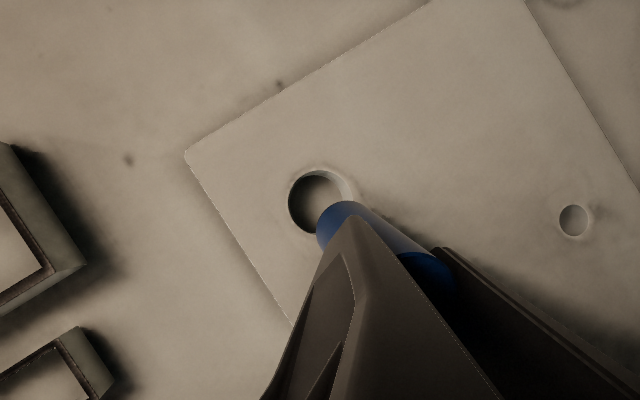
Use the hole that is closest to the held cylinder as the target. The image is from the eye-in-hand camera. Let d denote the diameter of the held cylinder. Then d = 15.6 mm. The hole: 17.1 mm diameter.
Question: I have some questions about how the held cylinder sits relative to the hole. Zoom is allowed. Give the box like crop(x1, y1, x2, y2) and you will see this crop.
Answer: crop(270, 140, 470, 340)
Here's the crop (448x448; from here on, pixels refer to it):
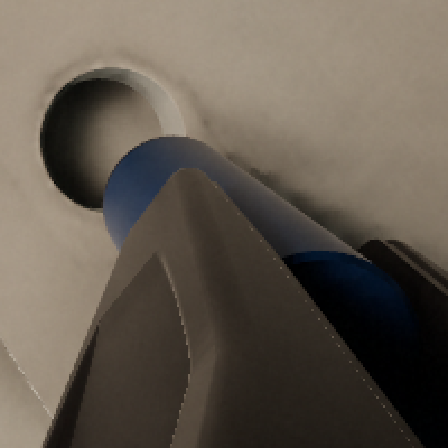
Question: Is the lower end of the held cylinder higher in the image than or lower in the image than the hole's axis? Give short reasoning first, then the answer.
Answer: Leading end at [170, 202], hole at [113, 140]
Gap along the axis ≈ 7.3 mm
Pushed straight in, it lands at [159, 201]
Its miss has a component of 60.7 px toward the bottom of the picture
Scale that way ≈ 8.37 px/mm
Offset = 60.7 / 8.37 = 7.3 mm
So: Lower
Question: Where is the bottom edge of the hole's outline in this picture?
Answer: [113, 213]
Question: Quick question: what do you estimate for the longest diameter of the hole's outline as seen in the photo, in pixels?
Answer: 144 px
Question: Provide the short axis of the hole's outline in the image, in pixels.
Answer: 142 px
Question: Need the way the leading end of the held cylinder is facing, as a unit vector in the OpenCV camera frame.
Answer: [-0.14, -0.16, 0.98]
